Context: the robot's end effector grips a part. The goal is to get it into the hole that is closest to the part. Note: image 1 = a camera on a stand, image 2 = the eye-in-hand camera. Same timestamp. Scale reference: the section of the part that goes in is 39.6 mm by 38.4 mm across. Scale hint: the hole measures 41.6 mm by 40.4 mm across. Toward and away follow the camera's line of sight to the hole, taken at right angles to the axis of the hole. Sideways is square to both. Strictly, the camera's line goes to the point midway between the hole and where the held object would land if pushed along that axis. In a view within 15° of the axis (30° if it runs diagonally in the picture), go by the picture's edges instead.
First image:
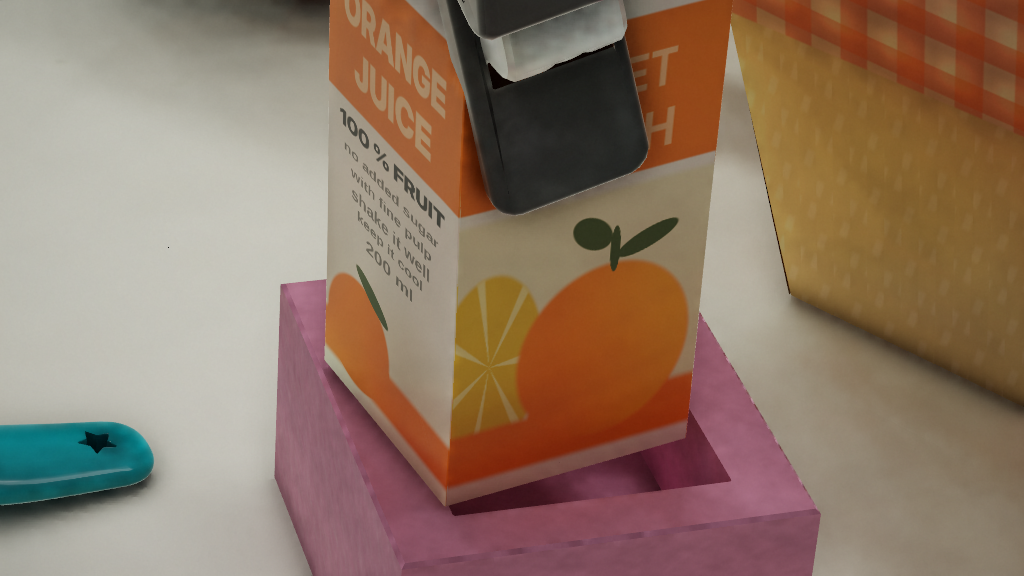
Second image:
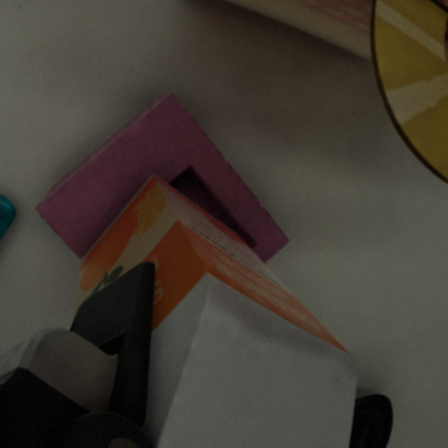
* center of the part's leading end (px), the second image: (160, 247)
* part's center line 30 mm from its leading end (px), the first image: (516, 227)
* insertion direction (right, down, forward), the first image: [-0.06, 0.83, 0.55]
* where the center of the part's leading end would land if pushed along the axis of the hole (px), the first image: (502, 404)
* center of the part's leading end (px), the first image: (503, 398)
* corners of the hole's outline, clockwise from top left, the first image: (377, 354), (641, 324), (731, 481), (450, 517)
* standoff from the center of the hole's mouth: 0.11 cm
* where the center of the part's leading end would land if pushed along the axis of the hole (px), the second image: (160, 246)
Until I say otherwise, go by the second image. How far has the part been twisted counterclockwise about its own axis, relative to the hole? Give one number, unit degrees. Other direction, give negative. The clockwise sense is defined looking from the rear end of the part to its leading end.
+12
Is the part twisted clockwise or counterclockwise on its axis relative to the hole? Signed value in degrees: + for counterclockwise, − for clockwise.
+12
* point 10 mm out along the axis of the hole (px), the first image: (555, 359)
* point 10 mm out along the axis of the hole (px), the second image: (186, 254)
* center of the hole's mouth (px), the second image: (180, 243)
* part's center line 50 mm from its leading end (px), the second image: (189, 328)
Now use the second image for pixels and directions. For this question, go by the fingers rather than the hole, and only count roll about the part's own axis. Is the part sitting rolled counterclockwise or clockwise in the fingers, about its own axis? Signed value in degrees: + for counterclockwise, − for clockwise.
+8
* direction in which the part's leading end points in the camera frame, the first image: [-0.06, 0.82, 0.57]
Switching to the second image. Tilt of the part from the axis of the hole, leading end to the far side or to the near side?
near side
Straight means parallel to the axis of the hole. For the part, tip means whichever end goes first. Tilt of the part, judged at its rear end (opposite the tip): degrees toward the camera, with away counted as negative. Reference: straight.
-2°
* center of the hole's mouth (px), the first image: (550, 416)
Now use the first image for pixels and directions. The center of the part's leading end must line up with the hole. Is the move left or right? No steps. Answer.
right
